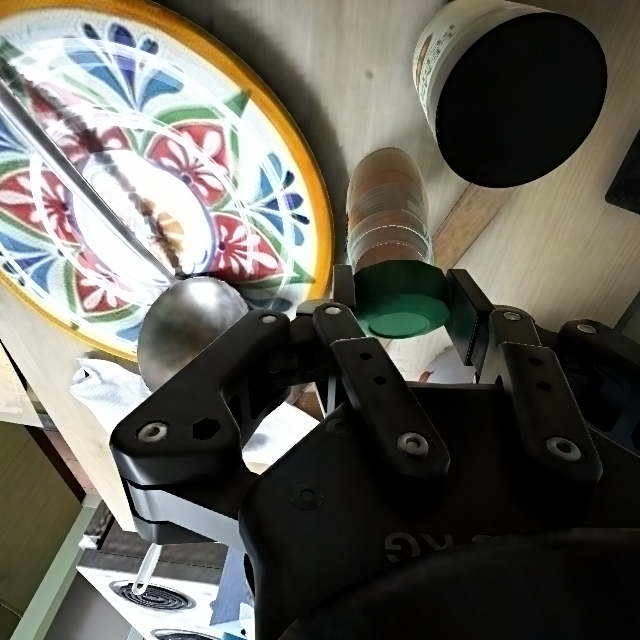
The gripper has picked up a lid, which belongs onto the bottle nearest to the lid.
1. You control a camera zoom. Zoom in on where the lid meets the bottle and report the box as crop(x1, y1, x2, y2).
crop(310, 200, 460, 350)
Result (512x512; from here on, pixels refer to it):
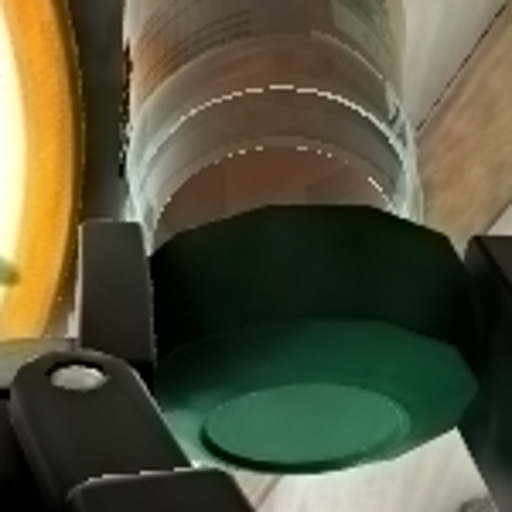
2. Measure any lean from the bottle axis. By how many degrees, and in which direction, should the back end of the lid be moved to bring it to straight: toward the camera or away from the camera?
24°, toward the camera
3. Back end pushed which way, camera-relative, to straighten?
Toward the camera.
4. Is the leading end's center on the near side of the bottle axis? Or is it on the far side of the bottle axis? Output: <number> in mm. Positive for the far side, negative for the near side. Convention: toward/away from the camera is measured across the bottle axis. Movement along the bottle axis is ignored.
-0.1
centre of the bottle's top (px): (274, 258)
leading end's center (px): (291, 299)
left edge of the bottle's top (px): (133, 268)
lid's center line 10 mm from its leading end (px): (296, 374)
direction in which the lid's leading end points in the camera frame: [0.03, -0.90, 0.44]
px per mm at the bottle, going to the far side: 6.7
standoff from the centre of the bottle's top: 9.1 mm
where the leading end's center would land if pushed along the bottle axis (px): (289, 257)
